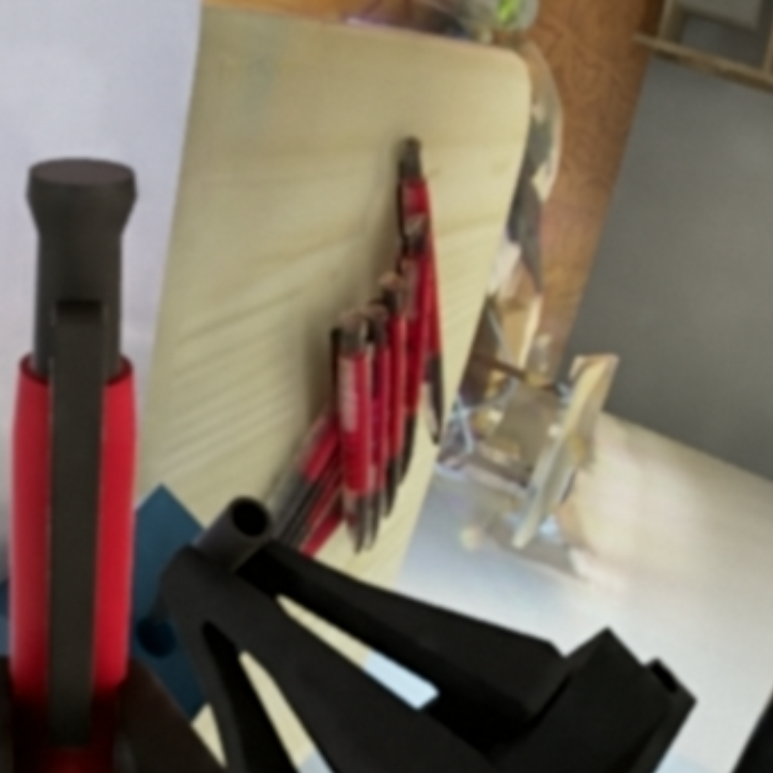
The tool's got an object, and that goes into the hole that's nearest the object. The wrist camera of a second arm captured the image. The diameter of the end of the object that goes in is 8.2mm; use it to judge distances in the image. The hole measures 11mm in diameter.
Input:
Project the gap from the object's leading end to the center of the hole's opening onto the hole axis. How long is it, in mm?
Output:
0 mm
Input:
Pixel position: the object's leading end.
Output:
[152, 619]
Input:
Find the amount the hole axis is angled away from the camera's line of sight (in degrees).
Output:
41.7
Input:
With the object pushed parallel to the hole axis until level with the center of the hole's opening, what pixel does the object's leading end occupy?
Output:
[151, 619]
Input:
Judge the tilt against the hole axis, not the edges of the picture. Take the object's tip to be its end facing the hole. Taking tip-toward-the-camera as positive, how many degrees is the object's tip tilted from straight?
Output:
-10.8 degrees
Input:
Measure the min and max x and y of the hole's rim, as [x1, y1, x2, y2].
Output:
[136, 615, 175, 658]
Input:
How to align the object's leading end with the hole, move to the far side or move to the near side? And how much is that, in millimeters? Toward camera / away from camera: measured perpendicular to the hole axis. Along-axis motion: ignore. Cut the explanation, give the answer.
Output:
2 mm to the near side
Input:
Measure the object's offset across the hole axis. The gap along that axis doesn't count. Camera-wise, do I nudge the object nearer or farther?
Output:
nearer
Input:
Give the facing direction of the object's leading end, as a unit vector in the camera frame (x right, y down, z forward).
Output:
[-0.33, 0.56, 0.76]
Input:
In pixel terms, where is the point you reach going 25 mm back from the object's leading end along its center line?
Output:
[194, 575]
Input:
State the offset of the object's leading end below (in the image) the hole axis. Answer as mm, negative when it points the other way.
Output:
-4
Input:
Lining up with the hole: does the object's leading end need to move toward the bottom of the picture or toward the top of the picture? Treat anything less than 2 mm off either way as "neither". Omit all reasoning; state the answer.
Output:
Down
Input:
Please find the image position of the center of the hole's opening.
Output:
[155, 636]
